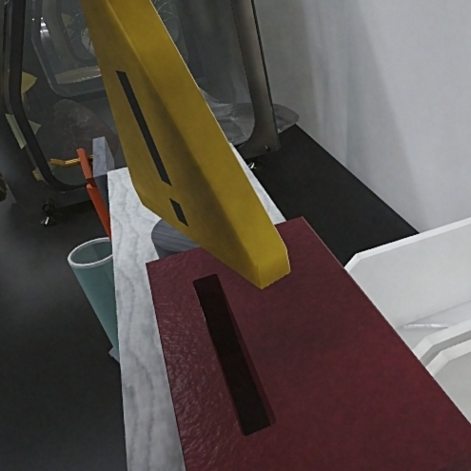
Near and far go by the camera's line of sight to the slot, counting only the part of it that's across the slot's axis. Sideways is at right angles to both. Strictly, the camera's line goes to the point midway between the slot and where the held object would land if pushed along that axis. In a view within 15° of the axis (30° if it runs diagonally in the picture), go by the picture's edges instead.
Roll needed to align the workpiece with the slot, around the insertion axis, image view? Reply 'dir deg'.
cw 16
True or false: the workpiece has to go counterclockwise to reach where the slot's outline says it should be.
False.
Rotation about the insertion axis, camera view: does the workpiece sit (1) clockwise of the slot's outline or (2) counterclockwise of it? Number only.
2
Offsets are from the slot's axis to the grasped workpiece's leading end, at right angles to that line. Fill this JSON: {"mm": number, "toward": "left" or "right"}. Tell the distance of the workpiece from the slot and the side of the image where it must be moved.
{"mm": 2.6, "toward": "left"}
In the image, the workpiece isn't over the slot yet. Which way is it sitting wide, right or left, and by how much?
Right, 2.6 mm
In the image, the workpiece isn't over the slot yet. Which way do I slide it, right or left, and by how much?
Left, 2.6 mm
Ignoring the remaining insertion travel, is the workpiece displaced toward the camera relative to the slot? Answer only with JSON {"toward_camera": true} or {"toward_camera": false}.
{"toward_camera": false}
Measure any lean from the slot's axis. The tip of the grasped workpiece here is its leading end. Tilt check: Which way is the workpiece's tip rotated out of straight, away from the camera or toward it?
The tip is rotated 3° toward the camera.
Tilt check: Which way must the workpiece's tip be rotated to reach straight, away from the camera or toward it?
The tip must be rotated 3° away from the camera.
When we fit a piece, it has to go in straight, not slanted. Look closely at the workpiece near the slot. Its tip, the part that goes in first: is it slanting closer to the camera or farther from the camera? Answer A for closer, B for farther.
A
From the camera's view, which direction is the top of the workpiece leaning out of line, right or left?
Left
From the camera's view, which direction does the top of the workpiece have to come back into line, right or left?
Right
